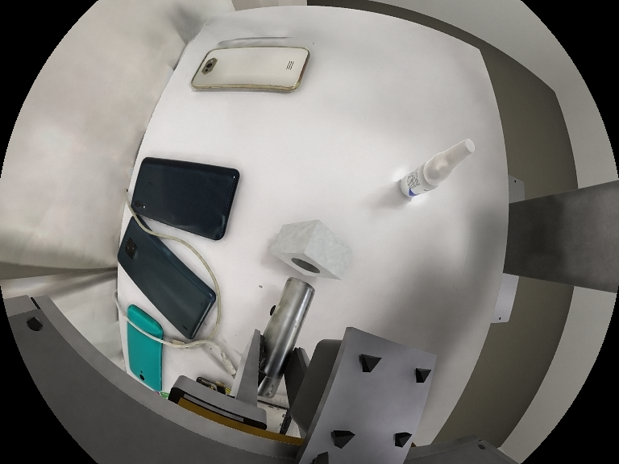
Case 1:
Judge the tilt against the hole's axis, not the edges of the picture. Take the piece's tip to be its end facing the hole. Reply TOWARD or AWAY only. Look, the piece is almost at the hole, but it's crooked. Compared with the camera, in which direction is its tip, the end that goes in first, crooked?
AWAY
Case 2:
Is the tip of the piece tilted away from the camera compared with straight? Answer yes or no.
yes
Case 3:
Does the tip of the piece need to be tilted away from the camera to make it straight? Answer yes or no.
no
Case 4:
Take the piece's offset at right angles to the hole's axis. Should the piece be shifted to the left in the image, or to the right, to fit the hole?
It should be shifted to the left.
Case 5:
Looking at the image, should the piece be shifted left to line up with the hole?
Yes
